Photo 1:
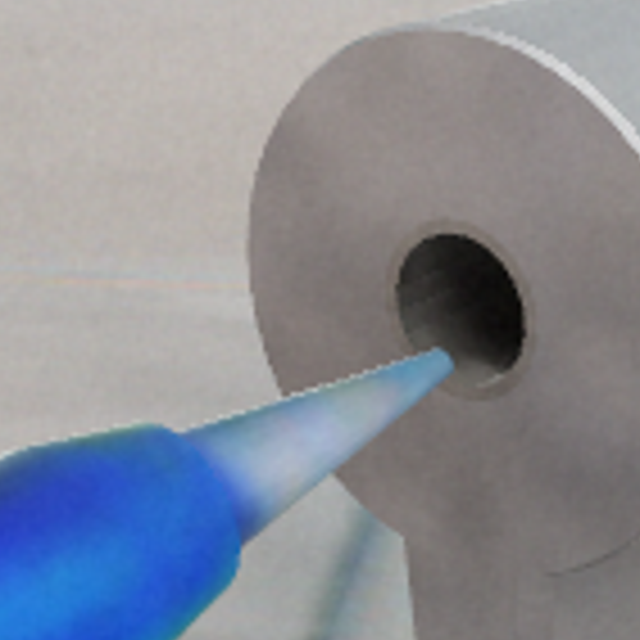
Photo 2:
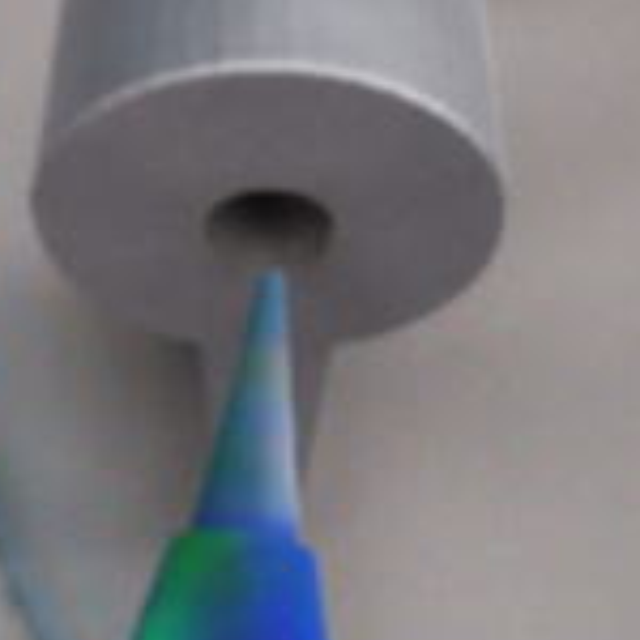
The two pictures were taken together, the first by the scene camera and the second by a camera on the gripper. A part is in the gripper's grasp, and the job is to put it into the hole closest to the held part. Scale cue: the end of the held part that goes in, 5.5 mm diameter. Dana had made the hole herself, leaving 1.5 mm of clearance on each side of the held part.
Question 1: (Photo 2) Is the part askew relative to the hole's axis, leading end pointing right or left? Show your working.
Leading end at [271, 276]
20 mm back along its center line: [238, 577]
If it were straight, that would be at [266, 568]
The difference has a component of 28.0 px left
At about 17.55 px/mm, that's 28.0 / 17.55 = 1.6 mm
Its rear end leans asin(1.6 / 20) = 5° that way, so its leading end points right
Final answer: right
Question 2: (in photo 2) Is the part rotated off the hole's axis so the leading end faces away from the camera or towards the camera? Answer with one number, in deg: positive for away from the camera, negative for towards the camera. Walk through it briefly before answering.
If it were straight, the part would be seen about 56° from end-on
It's seen about 62° from end-on
Its rear end leans 62 - 56 = 6° away from the camera, so its leading end points towards the camera
Final answer: -6
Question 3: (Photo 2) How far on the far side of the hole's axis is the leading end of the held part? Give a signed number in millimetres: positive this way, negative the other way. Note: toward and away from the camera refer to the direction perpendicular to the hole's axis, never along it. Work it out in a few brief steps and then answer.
Photo 2: leading end at [271, 276], hole at [269, 230]
Photo 1: leading end at [441, 363], hole at [459, 310]
Let g be the gap along the axis, d the offset away from photo 2's camera, and s the offset to the right in photo 2
s ≈ 0.2 mm
In photo 2 it looks 3.0 mm out along the axis: 0.81 g + 0.58 d = 3.0
In photo 1 it looks 2.1 mm across the axis (down is positive): 0.89 d + 0.45 s = 2.1
Solving: g = 2.1 mm, d = 2.3 mm
Final answer: 2.3
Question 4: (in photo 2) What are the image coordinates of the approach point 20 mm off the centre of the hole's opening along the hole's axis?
[264, 520]
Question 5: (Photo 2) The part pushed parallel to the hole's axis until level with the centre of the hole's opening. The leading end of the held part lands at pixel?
[272, 250]
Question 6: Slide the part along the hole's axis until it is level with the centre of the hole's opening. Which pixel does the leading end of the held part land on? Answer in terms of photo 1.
[464, 352]
